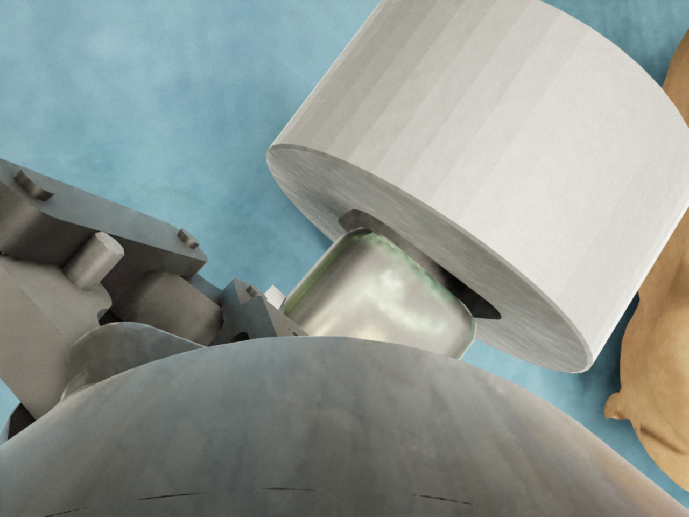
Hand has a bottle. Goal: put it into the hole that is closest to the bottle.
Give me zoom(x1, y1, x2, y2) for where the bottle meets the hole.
zoom(260, 120, 560, 420)
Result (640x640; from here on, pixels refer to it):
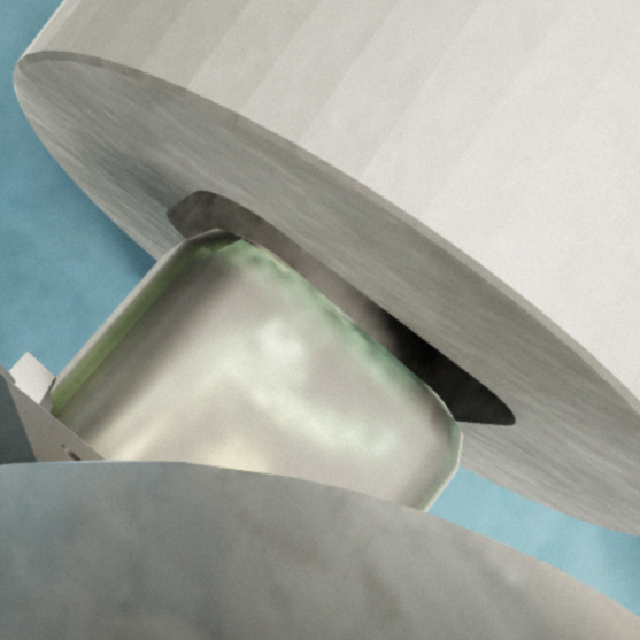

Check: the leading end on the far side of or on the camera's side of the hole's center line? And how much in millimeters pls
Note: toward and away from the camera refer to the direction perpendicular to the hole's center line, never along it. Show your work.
Leading end at [325, 331], hole at [332, 313]
Gap along the axis ≈ 3.4 mm
Pushed straight in, it lands at [339, 311]
Its miss has a component of 6.0 px towards the camera
Scale that way ≈ 1.58 px/mm
Offset = 6.0 / 1.58 = 3.8 mm
Answer: camera's side, 3.8 mm

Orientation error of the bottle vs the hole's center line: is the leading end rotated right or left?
right

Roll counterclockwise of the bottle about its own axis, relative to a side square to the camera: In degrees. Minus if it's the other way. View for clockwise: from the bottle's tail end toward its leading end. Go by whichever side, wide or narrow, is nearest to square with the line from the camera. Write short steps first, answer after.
Across its leading end, its midline runs from [207, 229] to [441, 431]
Square to the camera, that would run from [203, 234] to [450, 430]
So it's rolled about 10° clockwise
Answer: -10

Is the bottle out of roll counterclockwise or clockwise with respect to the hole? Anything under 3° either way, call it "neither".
neither

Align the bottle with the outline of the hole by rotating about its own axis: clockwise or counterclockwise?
clockwise

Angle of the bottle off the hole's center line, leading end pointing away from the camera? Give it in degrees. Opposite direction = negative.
1

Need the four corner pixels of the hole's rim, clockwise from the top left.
[156, 216], [212, 179], [542, 429], [426, 418]

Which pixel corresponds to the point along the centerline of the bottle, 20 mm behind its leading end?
[232, 446]

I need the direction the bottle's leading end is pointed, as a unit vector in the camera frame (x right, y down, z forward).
[0.63, -0.76, 0.17]

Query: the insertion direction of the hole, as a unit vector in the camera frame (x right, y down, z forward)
[0.57, -0.81, 0.16]

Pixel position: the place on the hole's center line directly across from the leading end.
[318, 333]

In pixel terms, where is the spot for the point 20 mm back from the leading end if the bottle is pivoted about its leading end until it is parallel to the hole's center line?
[241, 454]

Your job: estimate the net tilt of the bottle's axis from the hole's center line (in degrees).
4°
